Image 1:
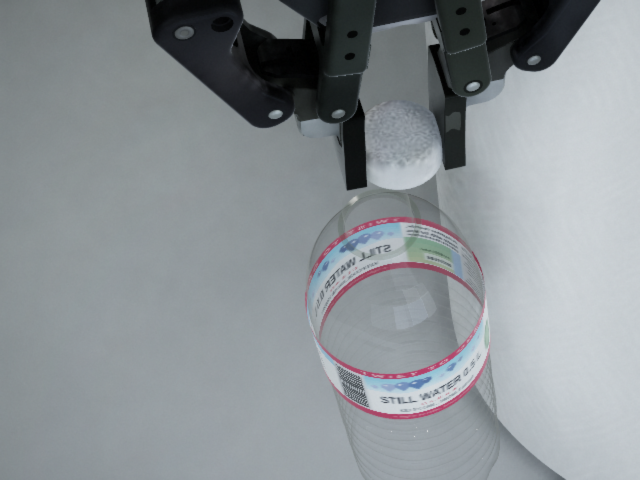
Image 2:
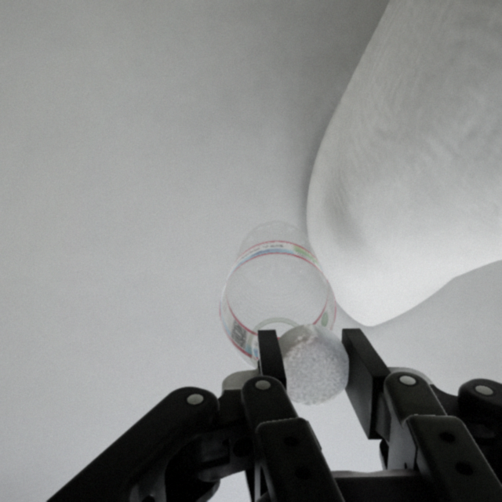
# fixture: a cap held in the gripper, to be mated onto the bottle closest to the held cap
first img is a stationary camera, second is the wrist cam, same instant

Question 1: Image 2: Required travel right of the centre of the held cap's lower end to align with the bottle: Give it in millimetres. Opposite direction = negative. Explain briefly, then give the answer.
Leading end at (307,358), bottle at (278,358)
Gap along the axis ≈ 14.6 mm
Pushed straight on, it lands at (305,342)
Its miss has a component of 28.0 px right
Scale that way ≈ 2.39 px/mm
Offset = 28.0 / 2.39 = 11.7 mm
Final answer: -11.7

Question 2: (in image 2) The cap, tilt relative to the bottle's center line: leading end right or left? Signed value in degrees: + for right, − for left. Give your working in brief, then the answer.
Leading end at (307,358)
10 mm back along its center line: (312,371)
If it were straight, that would be at (310,371)
The difference has a component of 2.5 px right
At about 2.79 px/mm, that's 2.5 / 2.79 = 0.9 mm
Its back end leans asin(0.9 / 10) = 5° that way, so its leading end points left
Final answer: -5

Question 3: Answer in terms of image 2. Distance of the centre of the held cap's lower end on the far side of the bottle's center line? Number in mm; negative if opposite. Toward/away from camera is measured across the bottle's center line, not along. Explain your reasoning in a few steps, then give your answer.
Image 2: leading end at (307,358), bottle at (278,358)
Image 1: leading end at (398,154), bottle at (375,206)
Let g be the gap along the axis, d the offset away from image 2's camera, and s the offset to the right in image 2
s ≈ 11.7 mm
In image 2 it looks 0.2 mm out along the axis: 0.45 g + 0.89 d - 0.06 s = 0.2
In image 1 it looks 14.7 mm out along the axis: 0.55 g - 0.82 d + 0.13 s = 14.7
Solving: g = 14.5 mm, d = -6.3 mm
Final answer: -6.3
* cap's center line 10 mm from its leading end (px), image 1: (397,135)
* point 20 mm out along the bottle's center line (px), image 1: (368,171)
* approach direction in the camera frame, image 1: [0.15, 0.52, 0.84]
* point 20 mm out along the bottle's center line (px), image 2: (279,382)
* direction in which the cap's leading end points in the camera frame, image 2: [-0.04, -0.21, 0.98]
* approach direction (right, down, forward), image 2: [0.05, -0.22, 0.98]
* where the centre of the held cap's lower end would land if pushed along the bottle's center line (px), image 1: (403,179)

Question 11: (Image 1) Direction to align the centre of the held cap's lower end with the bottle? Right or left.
left

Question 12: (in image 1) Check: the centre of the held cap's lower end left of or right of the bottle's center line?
right
